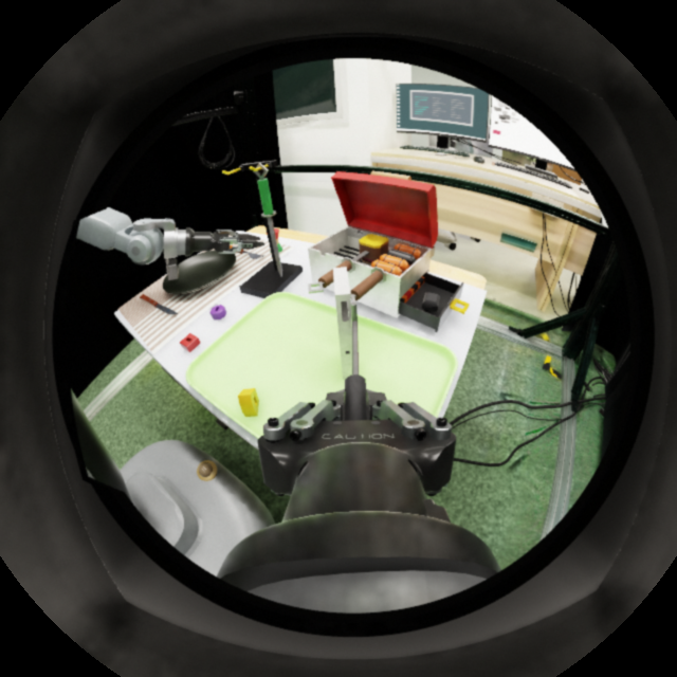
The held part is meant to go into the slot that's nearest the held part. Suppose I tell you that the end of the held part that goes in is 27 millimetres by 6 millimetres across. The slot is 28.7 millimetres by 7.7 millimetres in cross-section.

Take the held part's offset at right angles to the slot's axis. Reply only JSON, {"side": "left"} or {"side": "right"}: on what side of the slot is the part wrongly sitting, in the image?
{"side": "right"}
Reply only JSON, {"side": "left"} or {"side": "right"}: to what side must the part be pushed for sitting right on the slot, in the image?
{"side": "left"}
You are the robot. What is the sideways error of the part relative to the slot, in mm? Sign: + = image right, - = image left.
+10 mm
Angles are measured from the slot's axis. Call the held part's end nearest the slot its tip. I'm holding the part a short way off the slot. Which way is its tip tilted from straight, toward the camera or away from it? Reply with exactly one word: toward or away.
away
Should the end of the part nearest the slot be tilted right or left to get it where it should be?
left
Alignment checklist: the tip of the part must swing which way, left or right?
left
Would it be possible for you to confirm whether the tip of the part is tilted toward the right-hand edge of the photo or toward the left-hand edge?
It is tilted toward the right-hand edge.
